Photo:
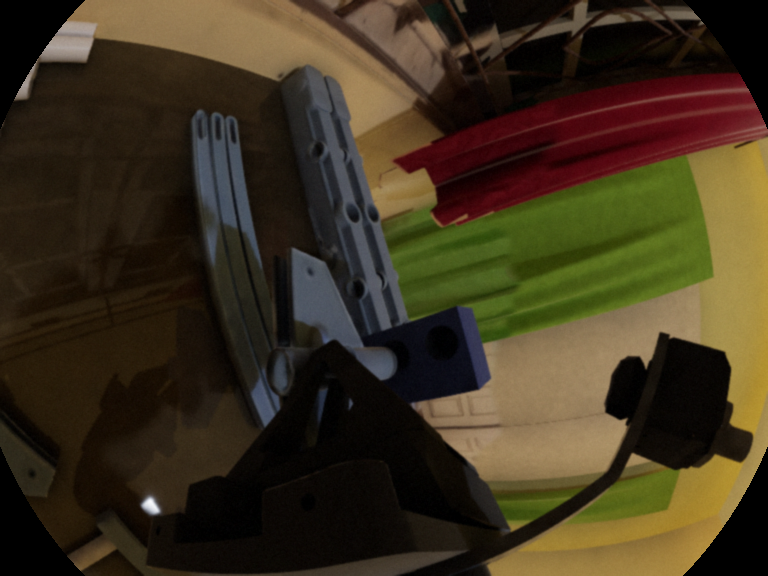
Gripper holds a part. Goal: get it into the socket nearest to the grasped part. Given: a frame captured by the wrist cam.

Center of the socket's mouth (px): (394, 355)
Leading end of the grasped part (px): (383, 363)
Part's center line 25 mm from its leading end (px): (361, 365)
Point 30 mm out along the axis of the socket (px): (371, 360)
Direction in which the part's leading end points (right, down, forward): [0.54, 0.15, 0.83]
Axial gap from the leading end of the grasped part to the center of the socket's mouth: 16.1 mm
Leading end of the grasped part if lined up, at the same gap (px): (383, 358)
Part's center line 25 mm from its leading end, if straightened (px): (361, 367)
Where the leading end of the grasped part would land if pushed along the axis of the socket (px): (395, 360)
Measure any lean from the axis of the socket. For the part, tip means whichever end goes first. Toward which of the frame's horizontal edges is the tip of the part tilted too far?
Toward the bottom edge
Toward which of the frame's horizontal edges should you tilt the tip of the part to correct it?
Toward the top edge
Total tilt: 3.0°
